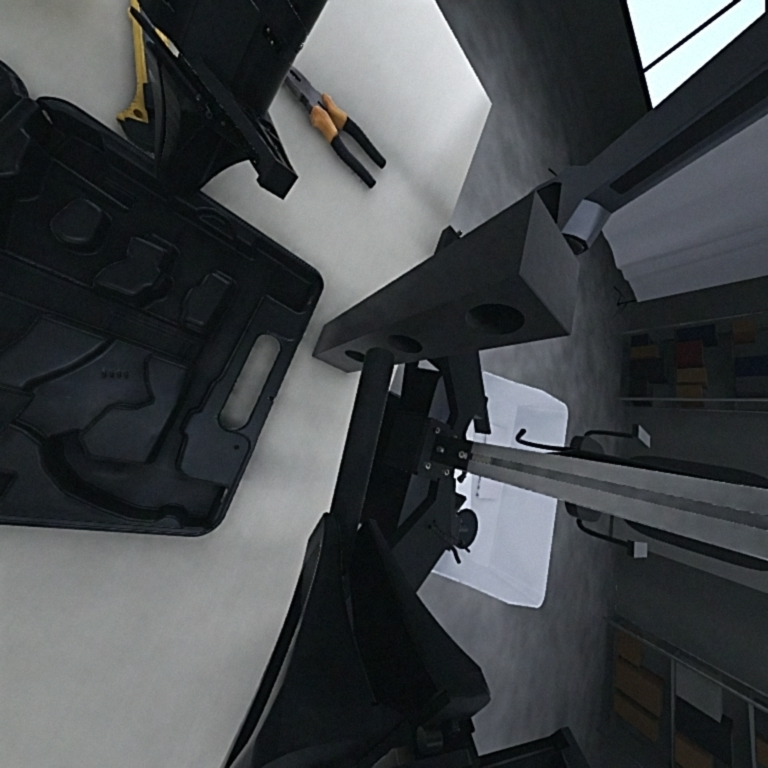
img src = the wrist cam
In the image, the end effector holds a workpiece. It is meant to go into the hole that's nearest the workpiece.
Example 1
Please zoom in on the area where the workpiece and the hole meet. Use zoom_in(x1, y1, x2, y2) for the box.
zoom_in(270, 280, 450, 460)
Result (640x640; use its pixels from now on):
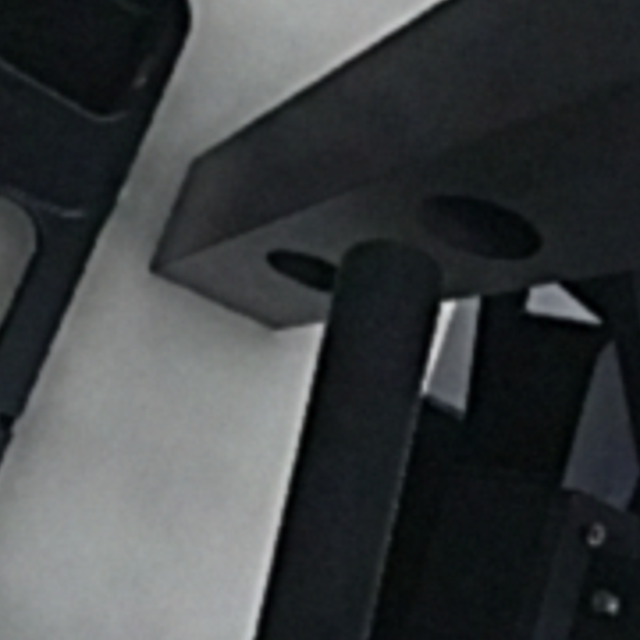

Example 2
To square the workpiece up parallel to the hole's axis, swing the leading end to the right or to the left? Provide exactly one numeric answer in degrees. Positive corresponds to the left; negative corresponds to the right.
-5

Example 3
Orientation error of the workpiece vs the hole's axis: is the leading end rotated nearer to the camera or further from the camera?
further

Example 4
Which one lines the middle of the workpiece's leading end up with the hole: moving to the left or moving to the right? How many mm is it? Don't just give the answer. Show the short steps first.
Leading end at (394, 267), hole at (478, 229)
Gap along the axis ≈ 13.1 mm
Pushed straight in, it lands at (412, 211)
Its miss has a component of 68.0 px to the left
Scale that way ≈ 4.78 px/mm
Offset = 68.0 / 4.78 = 14.2 mm
=> 14.2 mm right

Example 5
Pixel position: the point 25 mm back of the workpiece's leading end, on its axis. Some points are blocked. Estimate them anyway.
(370, 371)

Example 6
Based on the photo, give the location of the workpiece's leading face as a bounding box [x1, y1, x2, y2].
[342, 233, 447, 297]

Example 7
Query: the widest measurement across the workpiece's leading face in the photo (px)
107

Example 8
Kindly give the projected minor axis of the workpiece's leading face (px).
61

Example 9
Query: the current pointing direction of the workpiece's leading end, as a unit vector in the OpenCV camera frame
[0.18, -0.86, 0.47]

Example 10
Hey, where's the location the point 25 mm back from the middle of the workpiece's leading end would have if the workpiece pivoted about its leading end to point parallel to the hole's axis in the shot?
(357, 379)
